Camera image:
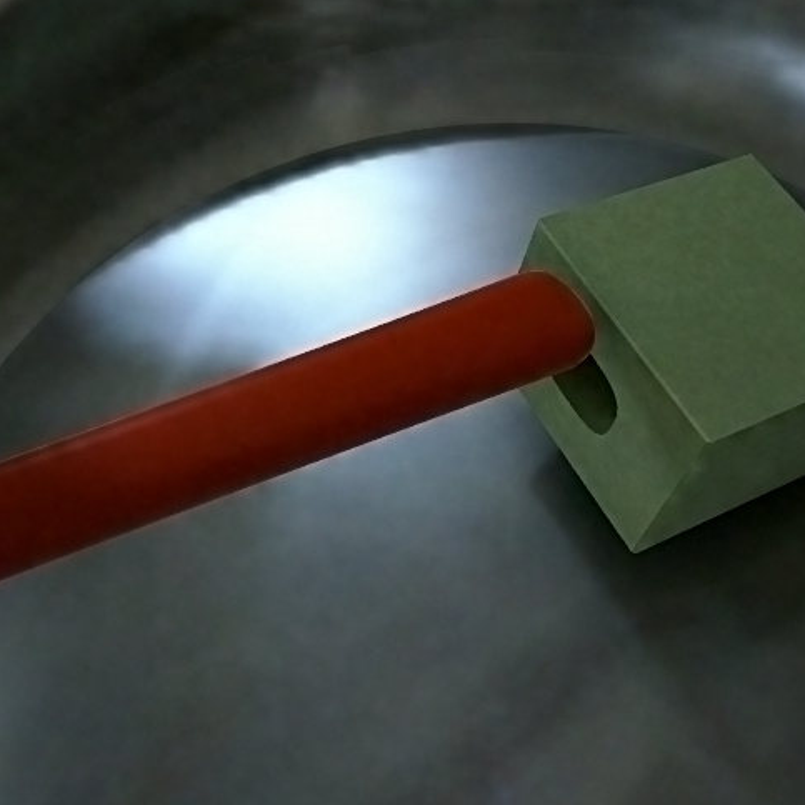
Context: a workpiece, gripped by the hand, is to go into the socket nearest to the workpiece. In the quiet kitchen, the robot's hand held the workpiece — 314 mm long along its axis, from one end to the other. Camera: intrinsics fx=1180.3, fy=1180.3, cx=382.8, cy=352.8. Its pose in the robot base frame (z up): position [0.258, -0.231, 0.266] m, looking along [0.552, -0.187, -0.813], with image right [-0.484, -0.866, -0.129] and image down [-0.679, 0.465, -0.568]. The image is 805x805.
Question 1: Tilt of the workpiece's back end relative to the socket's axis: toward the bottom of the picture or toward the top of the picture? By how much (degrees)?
1° down
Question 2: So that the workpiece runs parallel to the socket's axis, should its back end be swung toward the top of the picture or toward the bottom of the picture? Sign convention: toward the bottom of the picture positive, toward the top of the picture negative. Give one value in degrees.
-1
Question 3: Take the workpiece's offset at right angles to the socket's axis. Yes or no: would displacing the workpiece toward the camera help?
No
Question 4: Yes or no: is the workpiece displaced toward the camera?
Yes
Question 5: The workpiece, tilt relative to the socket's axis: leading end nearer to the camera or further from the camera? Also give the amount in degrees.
1° further
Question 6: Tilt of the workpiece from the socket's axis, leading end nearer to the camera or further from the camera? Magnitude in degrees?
1° further
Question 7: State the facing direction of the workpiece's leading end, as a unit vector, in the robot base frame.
[0.02, -0.96, -0.28]
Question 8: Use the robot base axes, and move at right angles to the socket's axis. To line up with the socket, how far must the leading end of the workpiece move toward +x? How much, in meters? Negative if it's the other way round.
0.0002
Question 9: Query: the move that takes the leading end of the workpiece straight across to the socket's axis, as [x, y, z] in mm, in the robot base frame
[0.2, 4.8, -17.5]
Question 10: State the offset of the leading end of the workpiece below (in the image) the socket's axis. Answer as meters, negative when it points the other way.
-0.0099
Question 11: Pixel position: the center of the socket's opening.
(577, 375)
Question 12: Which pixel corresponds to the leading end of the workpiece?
(577, 308)
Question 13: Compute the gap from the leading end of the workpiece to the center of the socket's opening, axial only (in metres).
0.0052
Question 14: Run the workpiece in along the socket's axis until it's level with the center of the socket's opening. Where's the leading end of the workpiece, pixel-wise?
(605, 298)
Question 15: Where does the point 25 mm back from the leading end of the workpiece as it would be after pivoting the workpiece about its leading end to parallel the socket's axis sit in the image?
(437, 357)
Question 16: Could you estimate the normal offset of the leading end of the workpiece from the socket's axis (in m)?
0.0181
